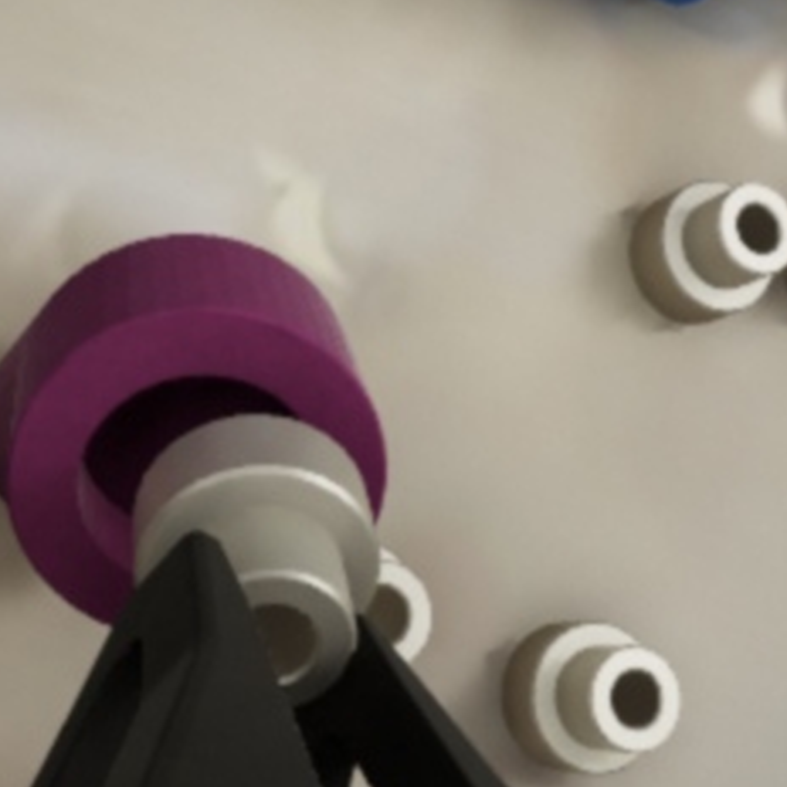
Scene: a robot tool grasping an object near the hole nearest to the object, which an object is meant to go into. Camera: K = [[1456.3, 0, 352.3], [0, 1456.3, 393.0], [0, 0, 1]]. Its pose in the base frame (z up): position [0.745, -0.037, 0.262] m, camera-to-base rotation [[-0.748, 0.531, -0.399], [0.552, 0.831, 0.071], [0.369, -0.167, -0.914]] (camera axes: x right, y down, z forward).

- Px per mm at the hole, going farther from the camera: 6.7
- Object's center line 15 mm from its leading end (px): (261, 587)
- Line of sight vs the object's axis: 34 deg
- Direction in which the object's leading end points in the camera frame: [-0.14, -0.48, 0.87]
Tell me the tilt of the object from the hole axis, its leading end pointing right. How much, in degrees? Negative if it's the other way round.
1
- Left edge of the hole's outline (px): (78, 505)
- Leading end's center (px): (251, 516)
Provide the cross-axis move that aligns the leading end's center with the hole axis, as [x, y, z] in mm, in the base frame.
[5.1, -2.1, -1.9]
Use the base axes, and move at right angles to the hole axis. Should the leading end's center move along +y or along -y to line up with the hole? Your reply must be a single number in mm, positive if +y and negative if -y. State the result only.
-2.1
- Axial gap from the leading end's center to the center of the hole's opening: 10.7 mm
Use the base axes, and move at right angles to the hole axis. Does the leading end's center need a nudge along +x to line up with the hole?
Yes
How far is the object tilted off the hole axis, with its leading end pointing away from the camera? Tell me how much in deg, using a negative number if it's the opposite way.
-3
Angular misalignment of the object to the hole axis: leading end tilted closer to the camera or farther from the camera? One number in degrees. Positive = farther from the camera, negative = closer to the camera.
-3
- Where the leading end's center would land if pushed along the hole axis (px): (243, 476)
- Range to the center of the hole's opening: 19.3 cm
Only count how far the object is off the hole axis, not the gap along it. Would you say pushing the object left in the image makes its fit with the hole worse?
No
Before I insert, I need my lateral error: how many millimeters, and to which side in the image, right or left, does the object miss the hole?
5.8 mm, right
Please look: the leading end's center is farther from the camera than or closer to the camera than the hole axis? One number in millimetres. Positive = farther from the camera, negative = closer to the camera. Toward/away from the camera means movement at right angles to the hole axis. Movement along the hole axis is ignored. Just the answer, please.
-0.4
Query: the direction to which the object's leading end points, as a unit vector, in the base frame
[-0.50, -0.41, -0.76]
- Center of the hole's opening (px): (200, 485)
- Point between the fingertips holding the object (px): (252, 608)
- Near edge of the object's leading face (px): (236, 415)
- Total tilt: 4 deg
